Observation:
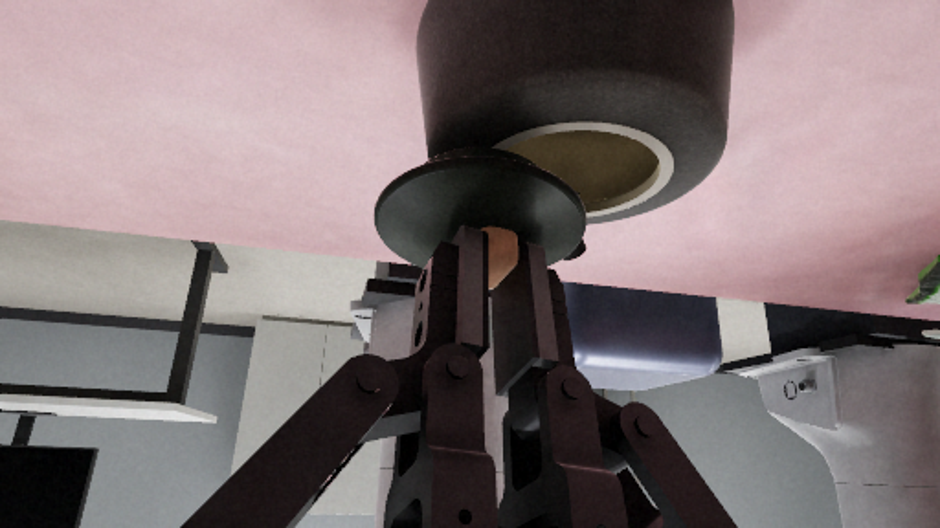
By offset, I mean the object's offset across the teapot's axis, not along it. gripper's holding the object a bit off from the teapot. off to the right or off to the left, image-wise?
to the left

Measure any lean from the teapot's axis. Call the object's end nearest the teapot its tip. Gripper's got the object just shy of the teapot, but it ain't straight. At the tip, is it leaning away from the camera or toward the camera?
Away

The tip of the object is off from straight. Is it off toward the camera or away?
away
